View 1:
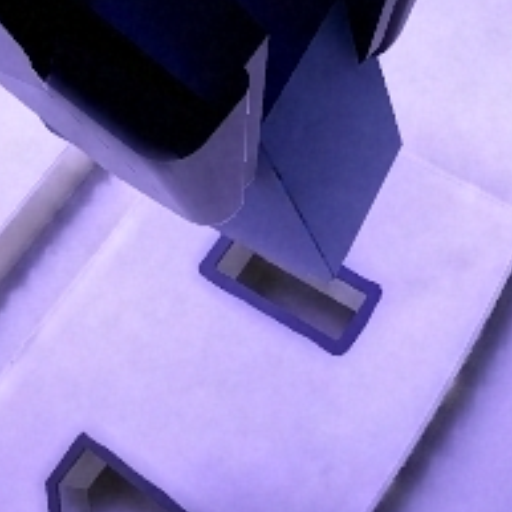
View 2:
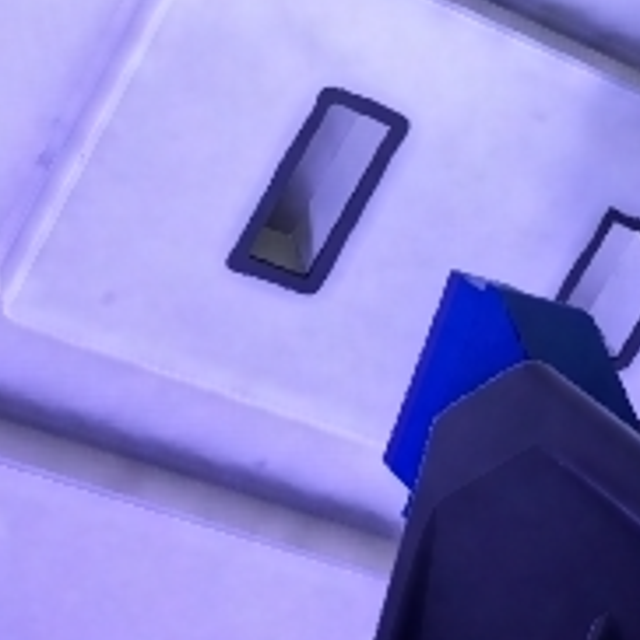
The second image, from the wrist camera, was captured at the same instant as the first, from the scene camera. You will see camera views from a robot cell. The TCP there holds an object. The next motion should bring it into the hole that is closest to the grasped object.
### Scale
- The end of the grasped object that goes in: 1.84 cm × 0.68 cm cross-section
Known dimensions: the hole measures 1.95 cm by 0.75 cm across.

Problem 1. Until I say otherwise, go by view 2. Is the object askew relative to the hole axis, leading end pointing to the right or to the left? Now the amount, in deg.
Left, 12°

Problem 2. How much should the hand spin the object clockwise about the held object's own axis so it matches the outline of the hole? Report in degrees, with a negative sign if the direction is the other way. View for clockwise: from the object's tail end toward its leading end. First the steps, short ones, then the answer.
Across its leading end, its midline runs from (413, 468) to (483, 277)
Matched to the hole, that would run from (406, 466) to (490, 279)
So it's rolled about 5° anticlockwise
Answer: +5

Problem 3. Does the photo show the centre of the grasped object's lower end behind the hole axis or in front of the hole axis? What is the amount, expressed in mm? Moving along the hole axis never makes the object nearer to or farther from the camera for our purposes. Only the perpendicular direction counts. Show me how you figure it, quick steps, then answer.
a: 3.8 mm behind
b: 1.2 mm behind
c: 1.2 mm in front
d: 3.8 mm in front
View 2: leading end at (448, 373), hole at (319, 192)
View 1: leading end at (223, 187), hole at (289, 280)
Let g be the gap along the axis, d the offset away from view 2's camera, and s the offset to the right in view 2
s ≈ 4.0 mm
In view 2 it looks 19.5 mm out along the axis: 0.47 g + 0.88 d - 0.02 s = 19.5
In view 1 it looks -3.4 mm across the axis (right is positive): -1.0 d + 0.09 s = -3.4
Solving: g = 34.6 mm, d = 3.8 mm
Answer: a

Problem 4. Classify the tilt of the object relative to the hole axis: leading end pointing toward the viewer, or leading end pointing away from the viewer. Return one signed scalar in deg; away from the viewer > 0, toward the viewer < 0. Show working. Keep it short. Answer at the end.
Leading end at (448, 373)
10 mm back along its center line: (494, 412)
If it were straight, that would be at (477, 433)
The difference has a component of 9.3 px toward the viewer
At about 9.62 px/mm, that's 9.3 / 9.62 = 1.0 mm
Its tail end leans asin(1.0 / 10) = 6° that way, so its leading end points away from the viewer
Answer: +6
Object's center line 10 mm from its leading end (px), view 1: (219, 137)
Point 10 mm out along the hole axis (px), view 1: (282, 250)
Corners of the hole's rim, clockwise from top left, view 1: (244, 223), (369, 293), (338, 342), (212, 267)
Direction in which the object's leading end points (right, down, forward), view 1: [0.08, 0.35, 0.94]
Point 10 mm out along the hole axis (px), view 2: (338, 234)
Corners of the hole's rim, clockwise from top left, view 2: (332, 101), (394, 127), (307, 279), (245, 256)
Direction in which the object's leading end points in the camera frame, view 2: [-0.43, -0.17, 0.89]
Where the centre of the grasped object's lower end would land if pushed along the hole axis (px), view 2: (367, 204)
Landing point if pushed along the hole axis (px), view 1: (270, 317)
